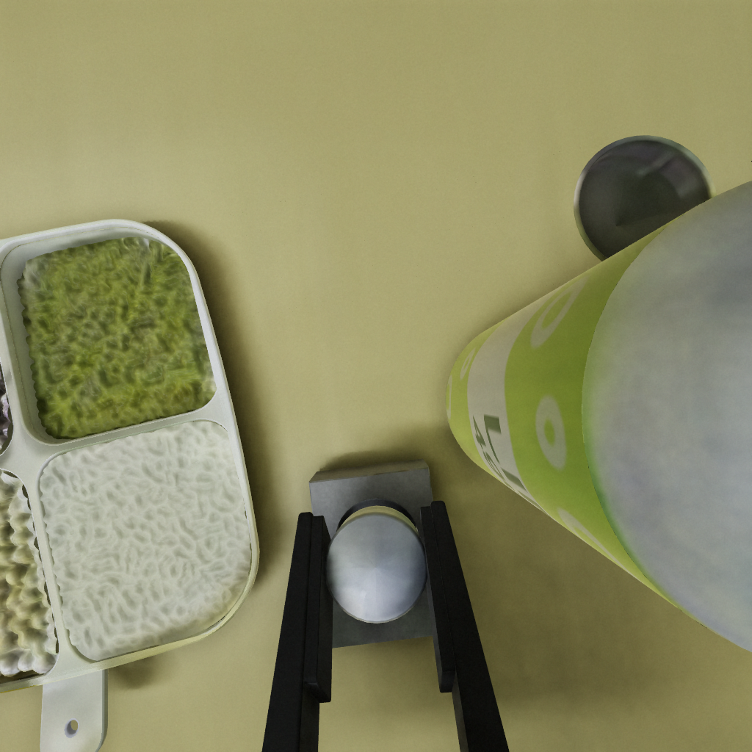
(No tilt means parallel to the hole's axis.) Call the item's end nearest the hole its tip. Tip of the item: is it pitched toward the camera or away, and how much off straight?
Away, 8.7°
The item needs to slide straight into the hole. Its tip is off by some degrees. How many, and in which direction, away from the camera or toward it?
8.7 degrees, away from the camera.
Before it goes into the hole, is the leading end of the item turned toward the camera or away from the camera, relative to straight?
away
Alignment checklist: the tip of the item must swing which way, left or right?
left
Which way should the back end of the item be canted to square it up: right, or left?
It should be canted right.
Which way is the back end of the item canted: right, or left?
It's canted left.
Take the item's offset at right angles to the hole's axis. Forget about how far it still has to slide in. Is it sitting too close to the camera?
Yes
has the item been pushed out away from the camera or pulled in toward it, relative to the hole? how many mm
pulled in toward the camera, 4.0 mm
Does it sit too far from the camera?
No.
